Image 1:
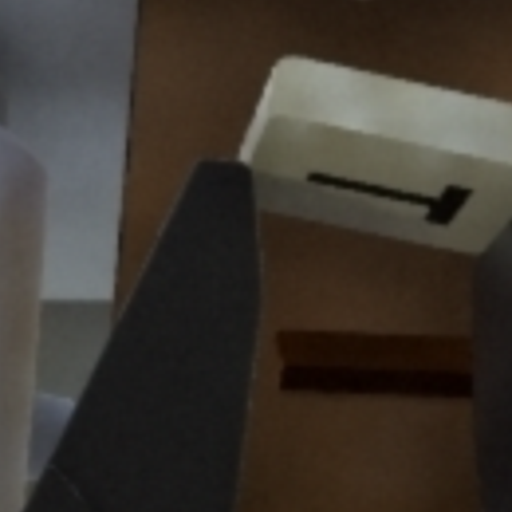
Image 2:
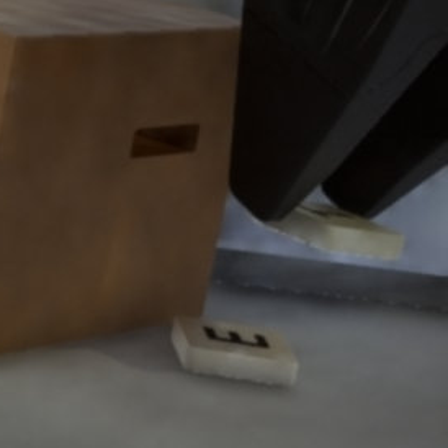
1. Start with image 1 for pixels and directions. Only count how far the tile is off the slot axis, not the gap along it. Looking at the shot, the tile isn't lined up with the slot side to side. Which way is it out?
Left
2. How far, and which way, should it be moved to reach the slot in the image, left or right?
1.9 mm right
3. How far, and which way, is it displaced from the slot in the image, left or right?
1.9 mm left
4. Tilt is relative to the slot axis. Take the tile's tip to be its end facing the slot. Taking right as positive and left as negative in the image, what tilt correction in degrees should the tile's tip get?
11.7°
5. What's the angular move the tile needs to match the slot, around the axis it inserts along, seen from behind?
6.5 degrees counterclockwise
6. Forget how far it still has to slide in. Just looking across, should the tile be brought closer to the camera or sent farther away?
closer
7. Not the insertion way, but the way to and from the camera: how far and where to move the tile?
5.4 mm closer to the camera
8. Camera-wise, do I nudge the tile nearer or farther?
nearer
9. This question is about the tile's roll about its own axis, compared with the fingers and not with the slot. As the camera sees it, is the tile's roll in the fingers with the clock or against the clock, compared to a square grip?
with the clock
